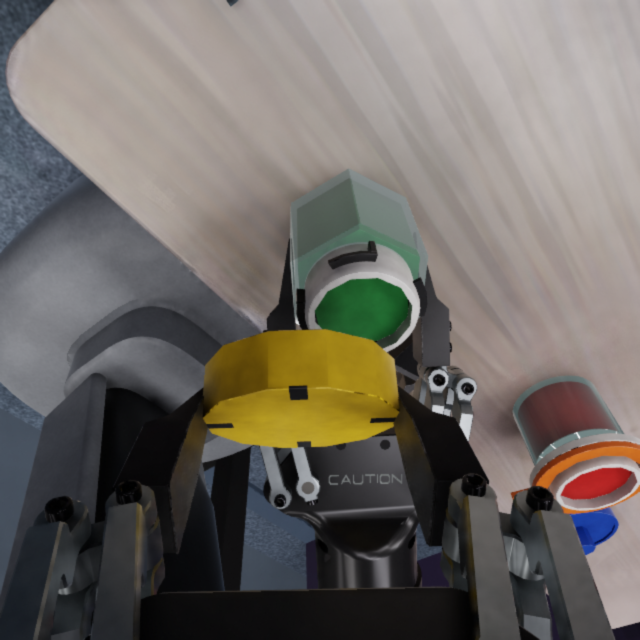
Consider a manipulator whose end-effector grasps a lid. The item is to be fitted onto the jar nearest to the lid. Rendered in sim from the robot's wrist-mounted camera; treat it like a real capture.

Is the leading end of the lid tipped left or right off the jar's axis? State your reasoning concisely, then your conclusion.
Leading end at (300, 371)
10 mm back along its center line: (301, 399)
If it were straight, that would be at (301, 393)
The difference has a component of 1.1 px left
At about 3.07 px/mm, that's 1.1 / 3.07 = 0.4 mm
Its back end leans asin(0.4 / 10) = 2° that way, so its leading end points right
=> right
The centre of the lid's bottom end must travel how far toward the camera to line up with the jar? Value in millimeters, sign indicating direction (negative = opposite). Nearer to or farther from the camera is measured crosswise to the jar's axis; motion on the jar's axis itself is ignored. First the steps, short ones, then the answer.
Leading end at (300, 371), jar at (363, 318)
Gap along the axis ≈ 33.0 mm
Pushed straight on, it lands at (299, 310)
Its miss has a component of 13.9 px toward the camera
Scale that way ≈ 1.99 px/mm
Offset = 13.9 / 1.99 = 7.0 mm
=> -7.0
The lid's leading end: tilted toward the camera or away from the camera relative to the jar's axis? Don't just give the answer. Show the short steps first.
If it were straight, the lid would be seen about 45° from end-on
It's seen about 67° from end-on
Its back end leans 67 - 45 = 22° away from the camera, so its leading end points toward the camera
=> toward
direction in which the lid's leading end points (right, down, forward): [-0.04, -0.88, 0.48]
